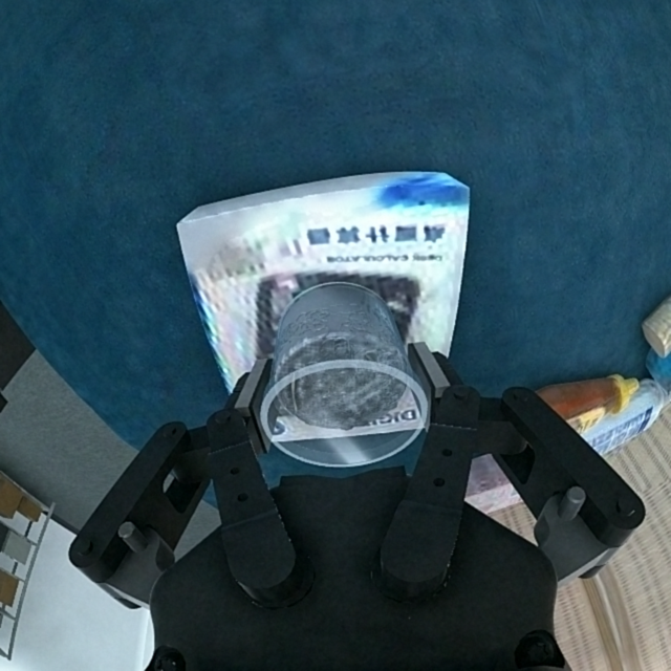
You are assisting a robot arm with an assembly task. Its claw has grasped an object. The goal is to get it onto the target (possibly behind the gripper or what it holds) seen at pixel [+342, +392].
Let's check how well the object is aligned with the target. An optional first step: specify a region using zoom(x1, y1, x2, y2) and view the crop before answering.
zoom(120, 200, 410, 490)
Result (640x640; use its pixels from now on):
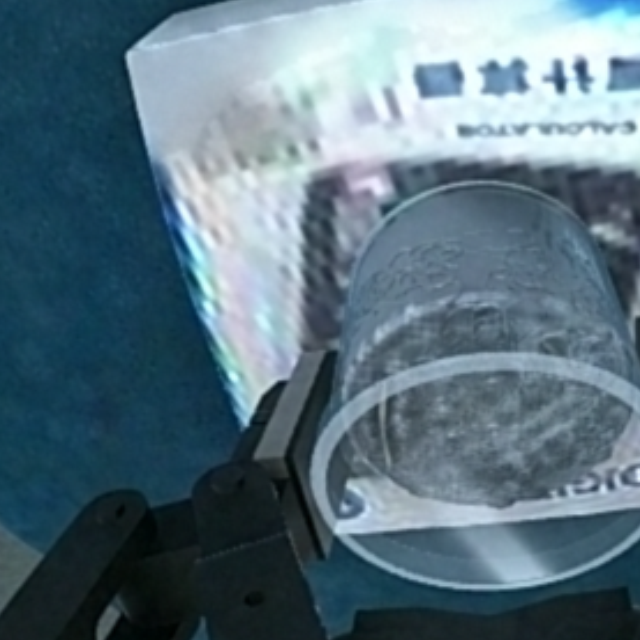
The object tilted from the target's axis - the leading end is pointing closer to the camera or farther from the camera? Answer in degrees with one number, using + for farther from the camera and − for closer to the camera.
-1
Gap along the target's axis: 11.4 mm
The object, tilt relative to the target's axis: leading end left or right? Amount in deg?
Right, 1°
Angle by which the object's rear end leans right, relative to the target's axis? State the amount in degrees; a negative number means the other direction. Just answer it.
-1
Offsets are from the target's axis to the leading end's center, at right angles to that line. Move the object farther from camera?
Yes
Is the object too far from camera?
No
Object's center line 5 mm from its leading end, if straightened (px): (496, 486)
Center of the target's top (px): (490, 425)
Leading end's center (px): (494, 463)
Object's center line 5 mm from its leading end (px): (496, 486)
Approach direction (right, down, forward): [-0.05, -0.58, 0.81]
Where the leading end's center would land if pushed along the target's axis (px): (490, 415)
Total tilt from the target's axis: 2°
